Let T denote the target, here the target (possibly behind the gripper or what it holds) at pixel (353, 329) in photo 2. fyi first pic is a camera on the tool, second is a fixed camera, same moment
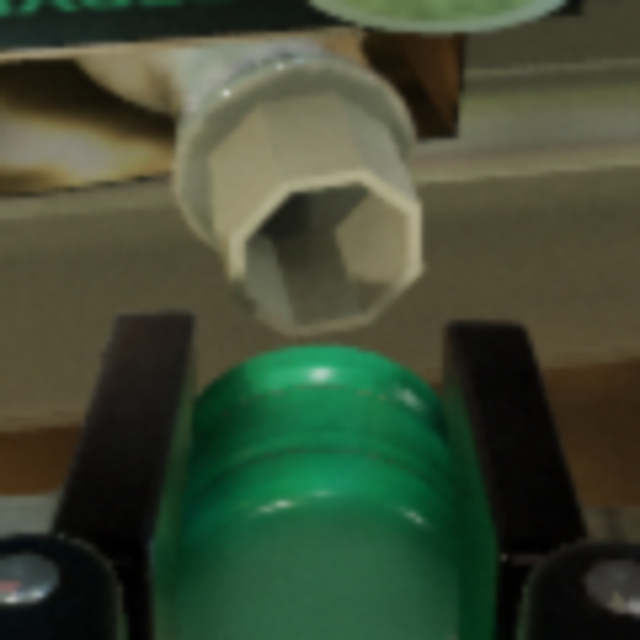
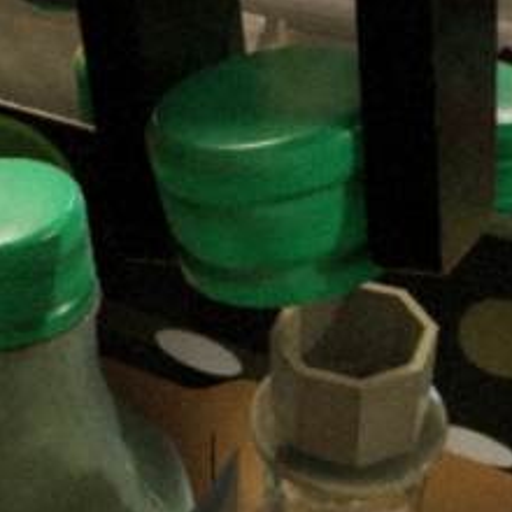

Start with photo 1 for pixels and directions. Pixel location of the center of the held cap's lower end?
(316, 450)
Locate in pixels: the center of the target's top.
(326, 256)
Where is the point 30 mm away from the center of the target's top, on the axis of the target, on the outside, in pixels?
(405, 486)
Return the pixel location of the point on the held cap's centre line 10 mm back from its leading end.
(316, 540)
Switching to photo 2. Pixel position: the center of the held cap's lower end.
(296, 239)
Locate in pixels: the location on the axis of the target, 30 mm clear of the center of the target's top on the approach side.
(367, 108)
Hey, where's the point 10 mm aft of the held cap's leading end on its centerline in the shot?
(278, 157)
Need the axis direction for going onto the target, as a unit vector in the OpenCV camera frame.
[0.01, 0.77, 0.64]
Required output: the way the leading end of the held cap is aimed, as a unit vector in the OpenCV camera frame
[0.21, 0.80, 0.56]
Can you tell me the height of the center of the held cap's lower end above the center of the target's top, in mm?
17.2
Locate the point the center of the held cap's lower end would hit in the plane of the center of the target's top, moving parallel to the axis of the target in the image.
(295, 357)
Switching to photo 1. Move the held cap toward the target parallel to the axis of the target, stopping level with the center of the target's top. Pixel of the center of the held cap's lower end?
(280, 323)
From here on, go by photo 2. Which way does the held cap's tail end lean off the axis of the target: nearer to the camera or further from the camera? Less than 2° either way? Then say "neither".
Further
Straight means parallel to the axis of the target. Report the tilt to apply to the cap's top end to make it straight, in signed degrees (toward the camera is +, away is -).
+4°
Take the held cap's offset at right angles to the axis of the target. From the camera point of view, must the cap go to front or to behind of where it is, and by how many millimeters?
To behind, 5.6 mm
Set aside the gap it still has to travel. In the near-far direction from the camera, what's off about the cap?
It's too near the camera.
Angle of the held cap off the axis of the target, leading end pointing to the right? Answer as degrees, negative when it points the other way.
12
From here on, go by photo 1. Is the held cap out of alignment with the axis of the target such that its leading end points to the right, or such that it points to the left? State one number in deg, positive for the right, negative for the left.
12
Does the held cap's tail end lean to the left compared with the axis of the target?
Yes
